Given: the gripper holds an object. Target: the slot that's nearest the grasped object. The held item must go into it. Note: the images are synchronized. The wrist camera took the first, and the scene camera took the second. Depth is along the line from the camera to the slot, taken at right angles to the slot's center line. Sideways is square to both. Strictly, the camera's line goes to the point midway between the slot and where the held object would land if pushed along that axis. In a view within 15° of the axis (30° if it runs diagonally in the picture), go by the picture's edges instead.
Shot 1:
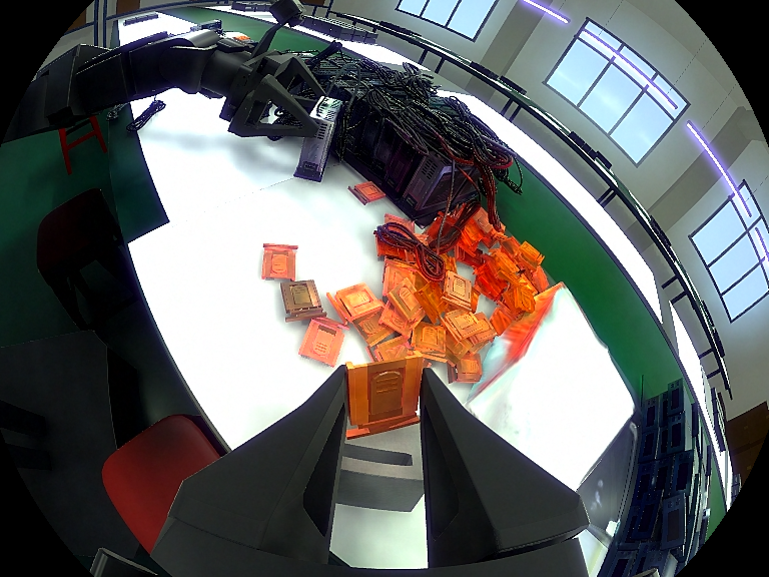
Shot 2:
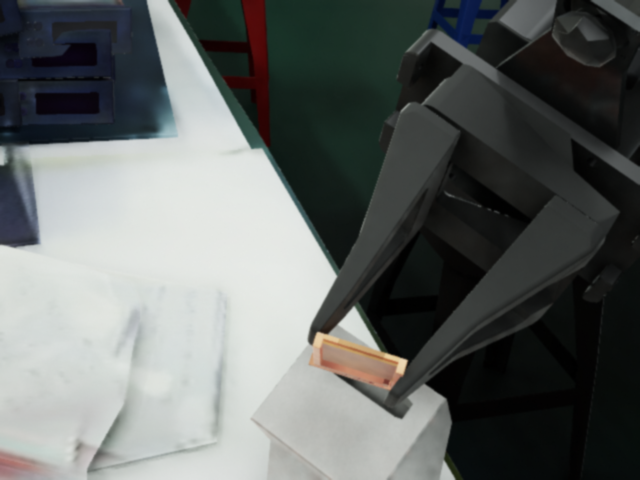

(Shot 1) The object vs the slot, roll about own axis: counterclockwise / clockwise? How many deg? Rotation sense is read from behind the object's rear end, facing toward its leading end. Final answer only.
counterclockwise, 20°

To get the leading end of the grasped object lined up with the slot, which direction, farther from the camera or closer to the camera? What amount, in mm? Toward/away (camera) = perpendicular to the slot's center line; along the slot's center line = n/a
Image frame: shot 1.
closer, 2.2 mm

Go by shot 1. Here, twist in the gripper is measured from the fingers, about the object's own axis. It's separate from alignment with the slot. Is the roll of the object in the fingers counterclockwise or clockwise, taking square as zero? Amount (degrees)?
counterclockwise, 21°

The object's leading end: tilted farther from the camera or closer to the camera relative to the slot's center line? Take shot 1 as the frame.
farther

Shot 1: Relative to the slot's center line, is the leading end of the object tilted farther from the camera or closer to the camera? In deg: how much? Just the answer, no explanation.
farther, 3°
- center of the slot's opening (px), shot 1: (374, 455)
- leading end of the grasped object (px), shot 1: (383, 428)
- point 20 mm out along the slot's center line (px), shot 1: (385, 426)
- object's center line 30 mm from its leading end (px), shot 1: (384, 372)
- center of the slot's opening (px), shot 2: (366, 382)
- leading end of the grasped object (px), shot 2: (356, 373)
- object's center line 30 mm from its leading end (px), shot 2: (359, 356)
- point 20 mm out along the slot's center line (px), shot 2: (358, 365)
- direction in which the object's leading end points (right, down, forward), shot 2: [0.00, 0.31, 0.95]
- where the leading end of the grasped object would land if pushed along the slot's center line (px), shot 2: (363, 387)
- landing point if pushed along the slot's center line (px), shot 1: (374, 451)
